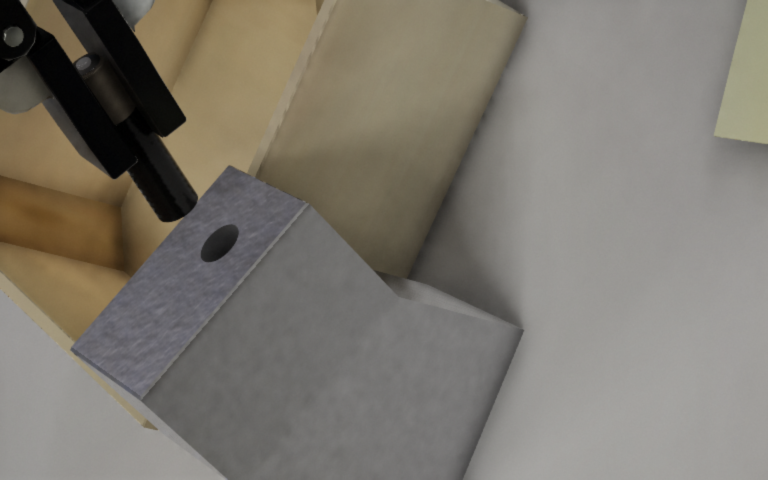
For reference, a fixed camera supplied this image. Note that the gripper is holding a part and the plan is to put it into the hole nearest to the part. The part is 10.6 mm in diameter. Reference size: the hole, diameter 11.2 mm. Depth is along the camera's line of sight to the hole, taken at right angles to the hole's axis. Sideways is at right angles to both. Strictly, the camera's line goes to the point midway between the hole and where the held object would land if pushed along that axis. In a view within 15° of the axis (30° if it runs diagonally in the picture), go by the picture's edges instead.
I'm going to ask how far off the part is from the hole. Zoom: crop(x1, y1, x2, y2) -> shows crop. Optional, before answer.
crop(30, 50, 260, 280)
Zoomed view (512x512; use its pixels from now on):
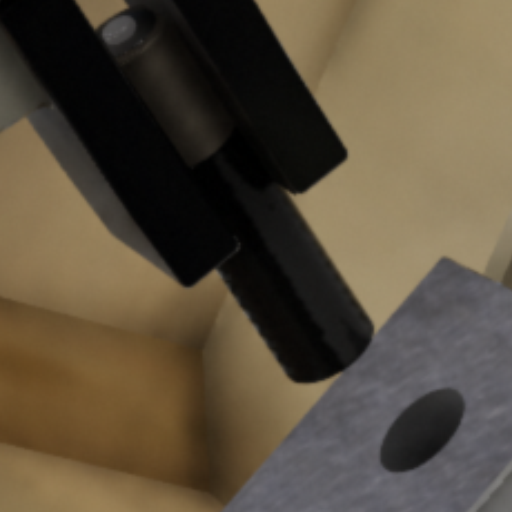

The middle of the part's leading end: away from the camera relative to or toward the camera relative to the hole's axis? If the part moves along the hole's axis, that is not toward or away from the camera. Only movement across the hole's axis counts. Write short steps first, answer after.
Leading end at x=330, y=350, hole at x=422, y=430
Gap along the axis ≈ 12.8 mm
Pushed straight in, it lands at x=406, y=425
Its miss has a component of 15.1 px away from the camera
Scale that way ≈ 4.78 px/mm
Offset = 15.1 / 4.78 = 3.2 mm
Answer: Away

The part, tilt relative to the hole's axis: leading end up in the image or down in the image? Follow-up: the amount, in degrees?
Down, 10°

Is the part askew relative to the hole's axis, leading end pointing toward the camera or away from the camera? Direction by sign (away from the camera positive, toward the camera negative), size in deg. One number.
1

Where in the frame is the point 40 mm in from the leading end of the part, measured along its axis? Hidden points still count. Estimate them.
x=139, y=60

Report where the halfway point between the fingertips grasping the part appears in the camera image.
x=234, y=197

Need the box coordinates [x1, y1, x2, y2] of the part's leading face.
[286, 315, 375, 385]

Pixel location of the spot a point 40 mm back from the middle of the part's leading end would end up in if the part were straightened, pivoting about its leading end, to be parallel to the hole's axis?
x=82, y=104

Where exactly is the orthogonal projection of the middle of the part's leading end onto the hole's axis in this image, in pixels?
x=346, y=355

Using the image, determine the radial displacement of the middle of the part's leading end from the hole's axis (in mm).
3.3 mm
